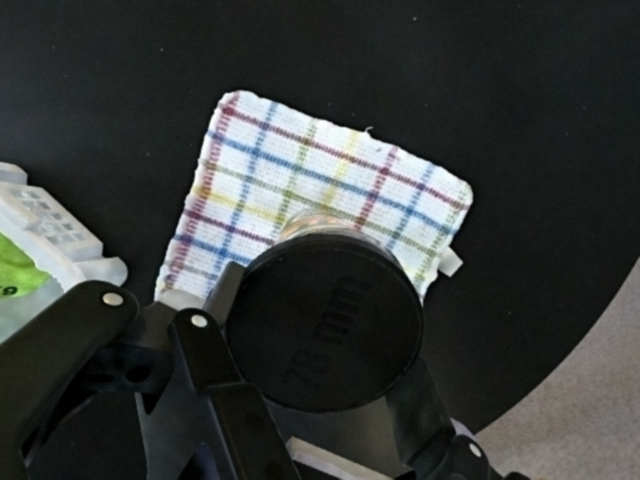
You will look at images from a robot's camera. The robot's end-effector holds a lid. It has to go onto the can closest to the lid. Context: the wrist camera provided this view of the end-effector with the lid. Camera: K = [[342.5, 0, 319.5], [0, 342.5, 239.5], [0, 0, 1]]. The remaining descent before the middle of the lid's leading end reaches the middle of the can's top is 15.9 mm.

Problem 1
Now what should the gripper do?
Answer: Tilt the lid's tail end 4° right and 11° towards the camera, pivoting on its leading end. Move the lid 5 mm right. Then push it straight on.
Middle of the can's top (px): (331, 308)
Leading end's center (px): (323, 323)
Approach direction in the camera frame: [-0.05, -0.14, 0.99]
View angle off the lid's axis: 34°
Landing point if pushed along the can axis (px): (320, 310)
